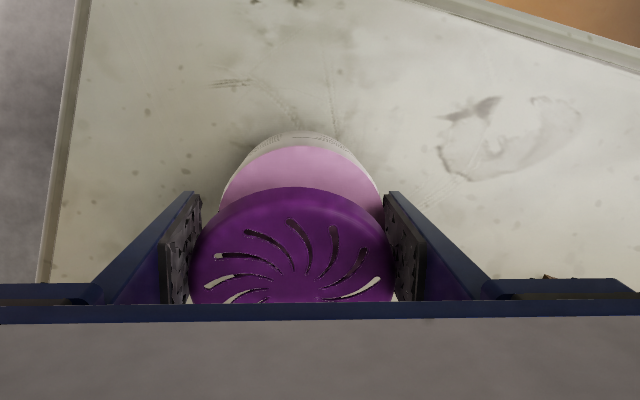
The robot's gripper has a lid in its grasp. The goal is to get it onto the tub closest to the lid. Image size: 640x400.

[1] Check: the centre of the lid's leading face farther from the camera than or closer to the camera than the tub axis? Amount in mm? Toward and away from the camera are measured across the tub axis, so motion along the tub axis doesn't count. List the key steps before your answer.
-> Leading end at (293, 272), tub at (301, 230)
Gap along the axis ≈ 15.1 mm
Pushed straight on, it lands at (293, 255)
Its miss has a component of 24.9 px farther from the camera
Scale that way ≈ 2.8 px/mm
Offset = 24.9 / 2.8 = 8.9 mm
So: 8.9 mm farther
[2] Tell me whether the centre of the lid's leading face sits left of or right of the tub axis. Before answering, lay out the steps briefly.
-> Leading end at (293, 272), tub at (301, 230)
Gap along the axis ≈ 15.1 mm
Pushed straight on, it lands at (293, 255)
Its miss has a component of 8.1 px left
Scale that way ≈ 2.97 px/mm
Offset = 8.1 / 2.97 = 2.7 mm
So: Left
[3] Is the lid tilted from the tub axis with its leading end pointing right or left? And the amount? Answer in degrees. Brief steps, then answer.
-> Leading end at (293, 272)
10 mm back along its center line: (293, 295)
If it were straight, that would be at (292, 286)
The difference has a component of 0.7 px right
At about 3.42 px/mm, that's 0.7 / 3.42 = 0.2 mm
Its back end leans asin(0.2 / 10) = 1° that way, so its leading end points left
So: 1° left
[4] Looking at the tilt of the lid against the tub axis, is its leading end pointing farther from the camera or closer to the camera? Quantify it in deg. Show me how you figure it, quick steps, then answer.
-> If it were straight, the lid would be seen about 23° from end-on
It's seen about 41° from end-on
Its back end leans 41 - 23 = 18° farther from the camera, so its leading end points closer to the camera
So: 18° closer
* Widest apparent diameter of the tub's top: 170 px
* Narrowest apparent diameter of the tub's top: 159 px
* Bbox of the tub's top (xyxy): [216, 146, 385, 306]
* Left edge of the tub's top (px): (216, 230)
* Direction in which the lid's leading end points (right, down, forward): [-0.05, -0.54, 0.84]
